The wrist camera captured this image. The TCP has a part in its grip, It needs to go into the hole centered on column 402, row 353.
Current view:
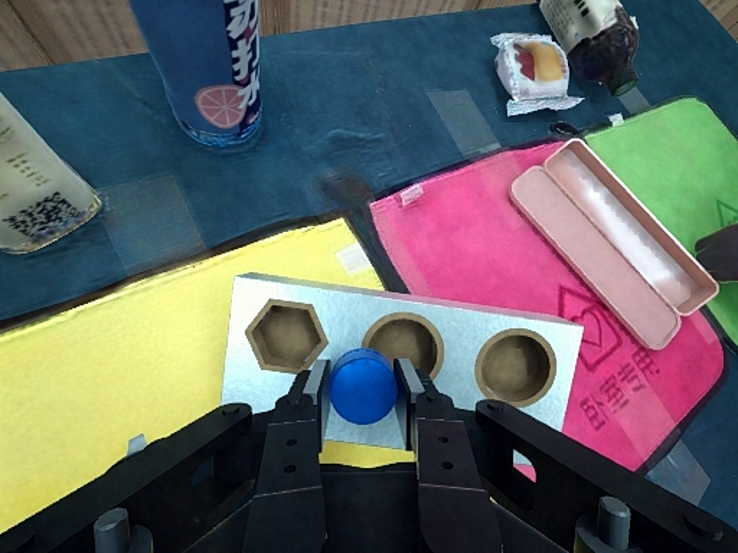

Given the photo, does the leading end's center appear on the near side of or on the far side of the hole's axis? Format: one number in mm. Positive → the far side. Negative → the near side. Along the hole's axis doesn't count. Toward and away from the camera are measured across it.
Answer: +7.3

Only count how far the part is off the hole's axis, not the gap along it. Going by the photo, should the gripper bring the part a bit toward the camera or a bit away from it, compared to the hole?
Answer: A bit toward the camera, 7.3 mm.

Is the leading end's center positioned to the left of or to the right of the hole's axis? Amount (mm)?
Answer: 21.2 mm left

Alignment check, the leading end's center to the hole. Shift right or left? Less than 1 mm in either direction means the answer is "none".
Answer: Right

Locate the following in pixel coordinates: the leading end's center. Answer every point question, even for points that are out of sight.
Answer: (362, 378)

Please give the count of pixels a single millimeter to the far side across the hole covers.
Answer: 2.0

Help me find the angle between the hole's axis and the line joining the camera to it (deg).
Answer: 20

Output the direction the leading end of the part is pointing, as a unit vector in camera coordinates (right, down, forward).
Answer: [-0.03, -0.02, 1.00]

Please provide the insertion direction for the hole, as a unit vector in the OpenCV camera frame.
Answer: [-0.02, -0.10, 0.99]

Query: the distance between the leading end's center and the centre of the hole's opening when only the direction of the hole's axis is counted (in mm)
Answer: 4.9

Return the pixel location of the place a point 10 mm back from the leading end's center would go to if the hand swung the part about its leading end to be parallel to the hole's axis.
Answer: (362, 388)

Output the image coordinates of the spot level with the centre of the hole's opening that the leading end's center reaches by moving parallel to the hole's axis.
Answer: (362, 374)
